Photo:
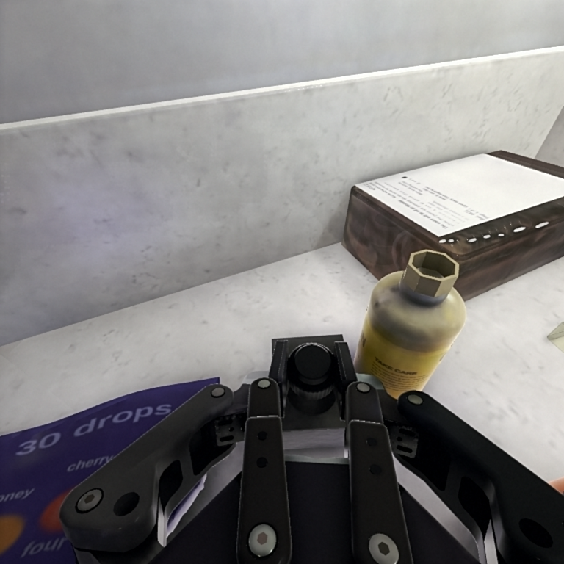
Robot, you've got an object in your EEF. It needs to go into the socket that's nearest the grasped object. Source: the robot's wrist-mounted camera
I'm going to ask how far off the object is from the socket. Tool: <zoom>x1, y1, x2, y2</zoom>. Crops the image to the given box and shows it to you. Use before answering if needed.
<zoom>250, 310, 380, 440</zoom>
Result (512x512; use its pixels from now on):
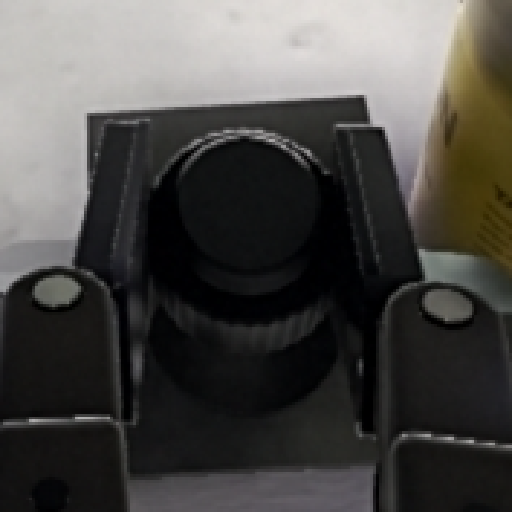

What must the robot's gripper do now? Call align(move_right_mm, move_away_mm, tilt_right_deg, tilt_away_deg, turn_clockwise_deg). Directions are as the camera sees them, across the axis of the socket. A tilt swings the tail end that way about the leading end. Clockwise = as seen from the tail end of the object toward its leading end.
align(0.3, -2.0, 0, 8, 0)

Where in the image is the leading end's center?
[244, 256]

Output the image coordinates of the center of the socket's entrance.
[243, 311]

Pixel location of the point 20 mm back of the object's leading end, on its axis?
[246, 202]

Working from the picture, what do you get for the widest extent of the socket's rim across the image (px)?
203 px

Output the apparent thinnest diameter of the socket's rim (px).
190 px

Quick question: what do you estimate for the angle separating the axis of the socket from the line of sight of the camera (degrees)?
25 degrees

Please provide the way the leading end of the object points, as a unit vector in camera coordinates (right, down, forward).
[0.07, 0.61, 0.79]

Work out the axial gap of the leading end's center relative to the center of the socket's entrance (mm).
12.9 mm

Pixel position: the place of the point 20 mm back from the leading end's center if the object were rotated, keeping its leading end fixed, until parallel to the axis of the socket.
[247, 181]

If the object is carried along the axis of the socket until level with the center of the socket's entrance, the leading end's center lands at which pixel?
[242, 298]
